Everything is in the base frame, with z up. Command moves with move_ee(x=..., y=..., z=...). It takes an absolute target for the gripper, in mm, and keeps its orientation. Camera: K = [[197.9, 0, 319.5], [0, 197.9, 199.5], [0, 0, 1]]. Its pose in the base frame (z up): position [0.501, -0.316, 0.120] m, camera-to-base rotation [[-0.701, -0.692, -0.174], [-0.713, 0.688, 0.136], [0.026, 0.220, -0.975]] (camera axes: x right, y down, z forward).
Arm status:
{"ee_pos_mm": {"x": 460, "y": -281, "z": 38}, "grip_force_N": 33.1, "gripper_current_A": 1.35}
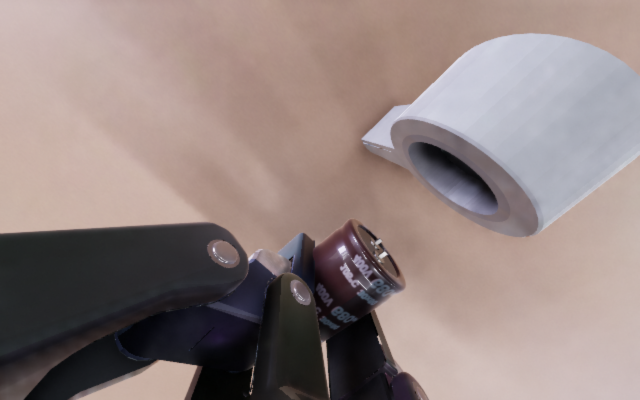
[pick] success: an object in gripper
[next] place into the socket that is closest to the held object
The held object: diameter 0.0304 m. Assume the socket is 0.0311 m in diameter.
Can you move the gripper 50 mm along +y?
move_ee(x=460, y=-231, z=38)
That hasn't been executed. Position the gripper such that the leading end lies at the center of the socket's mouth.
move_ee(x=466, y=-310, z=43)
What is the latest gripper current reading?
1.35 A
